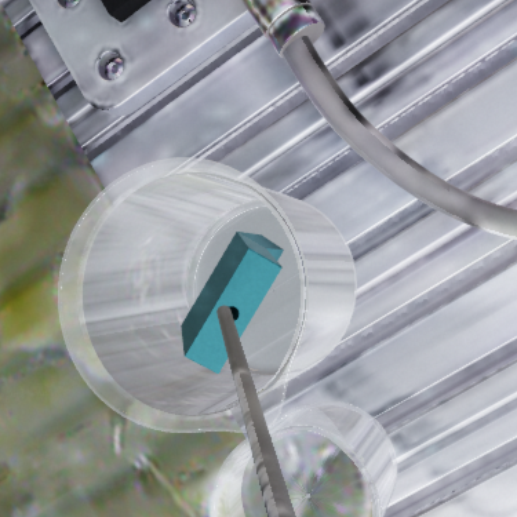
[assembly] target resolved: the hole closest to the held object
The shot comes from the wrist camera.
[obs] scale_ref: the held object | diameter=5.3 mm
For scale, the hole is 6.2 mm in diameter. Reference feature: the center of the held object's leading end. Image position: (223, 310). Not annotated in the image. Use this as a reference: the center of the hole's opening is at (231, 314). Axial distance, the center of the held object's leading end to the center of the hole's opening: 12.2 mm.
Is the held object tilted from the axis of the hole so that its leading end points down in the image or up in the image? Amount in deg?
Up, 3°
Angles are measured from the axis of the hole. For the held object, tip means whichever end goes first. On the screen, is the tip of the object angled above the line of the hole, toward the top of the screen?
Yes
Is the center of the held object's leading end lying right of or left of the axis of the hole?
Left
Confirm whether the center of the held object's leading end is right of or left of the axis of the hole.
Left
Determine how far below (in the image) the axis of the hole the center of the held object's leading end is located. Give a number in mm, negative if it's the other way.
-5
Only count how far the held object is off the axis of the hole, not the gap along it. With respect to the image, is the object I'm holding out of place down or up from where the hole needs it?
up
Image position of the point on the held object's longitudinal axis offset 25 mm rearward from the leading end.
(229, 331)
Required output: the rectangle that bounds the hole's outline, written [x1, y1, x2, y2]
[223, 306, 239, 321]
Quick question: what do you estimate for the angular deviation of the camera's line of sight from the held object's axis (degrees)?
17°
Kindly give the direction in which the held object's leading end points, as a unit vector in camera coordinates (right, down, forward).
[-0.16, -0.24, 0.96]
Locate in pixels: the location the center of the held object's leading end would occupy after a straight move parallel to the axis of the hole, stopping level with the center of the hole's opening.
(220, 303)
